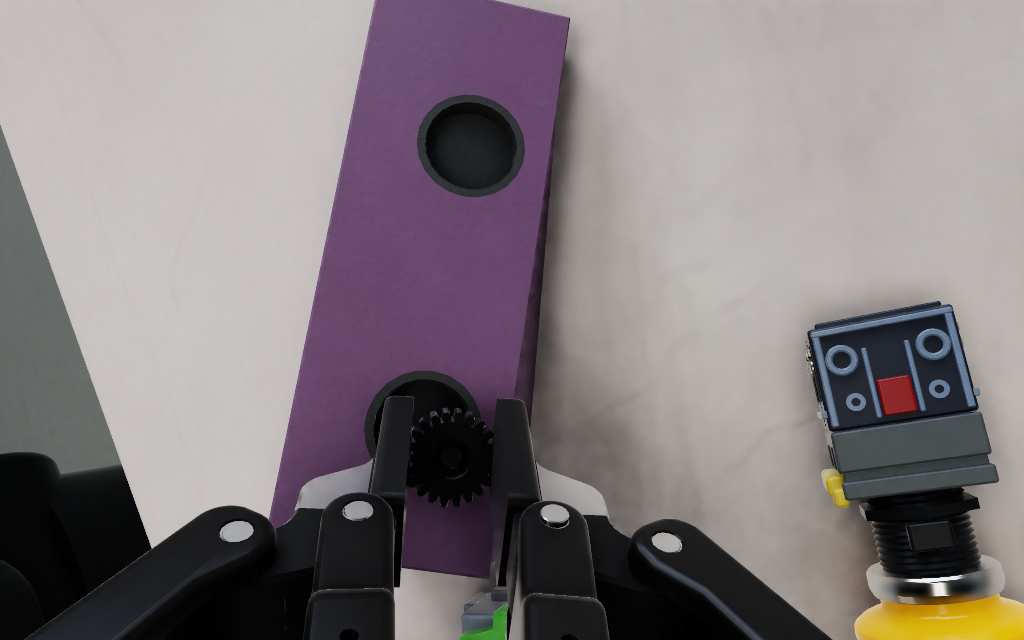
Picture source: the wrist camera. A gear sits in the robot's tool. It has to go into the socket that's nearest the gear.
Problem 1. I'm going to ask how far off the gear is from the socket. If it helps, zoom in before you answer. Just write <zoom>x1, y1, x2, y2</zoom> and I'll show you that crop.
<zoom>320, 370, 550, 600</zoom>
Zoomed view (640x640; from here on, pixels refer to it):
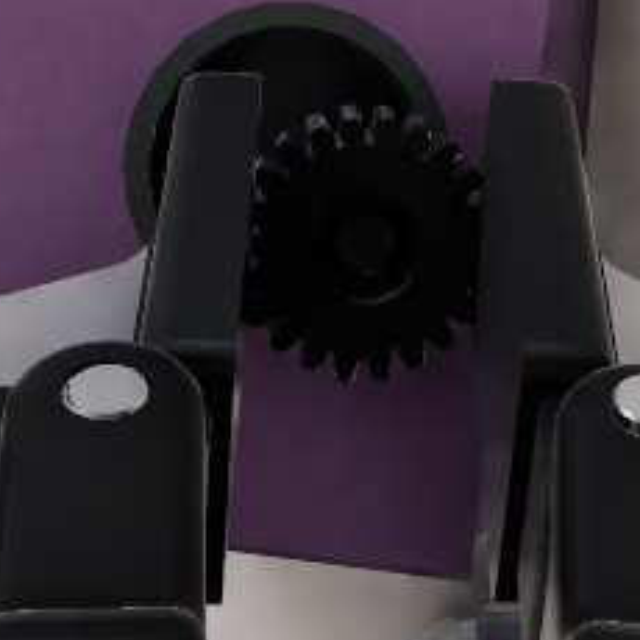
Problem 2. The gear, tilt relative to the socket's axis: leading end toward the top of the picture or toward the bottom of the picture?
Up
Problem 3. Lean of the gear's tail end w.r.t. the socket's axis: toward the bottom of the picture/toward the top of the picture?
Down
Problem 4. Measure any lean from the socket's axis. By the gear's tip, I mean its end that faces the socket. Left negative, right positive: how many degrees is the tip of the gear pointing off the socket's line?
3°
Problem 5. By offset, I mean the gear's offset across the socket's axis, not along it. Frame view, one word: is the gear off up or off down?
down
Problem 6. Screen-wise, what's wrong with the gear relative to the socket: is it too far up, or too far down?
It's too far down on the screen.
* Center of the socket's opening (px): [289, 163]
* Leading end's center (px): [361, 230]
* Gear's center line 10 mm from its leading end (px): [365, 244]
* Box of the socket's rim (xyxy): [149, 26, 425, 304]
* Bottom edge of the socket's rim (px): [286, 305]
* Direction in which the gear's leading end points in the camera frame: [-0.11, 0.06, 0.99]
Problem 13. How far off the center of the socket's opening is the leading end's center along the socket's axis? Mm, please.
Hard to tell from nearly end-on: probably 0 to 15 mm. A side view would settle it.
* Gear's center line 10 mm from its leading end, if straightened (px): [371, 230]
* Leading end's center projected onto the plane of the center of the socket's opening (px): [356, 231]
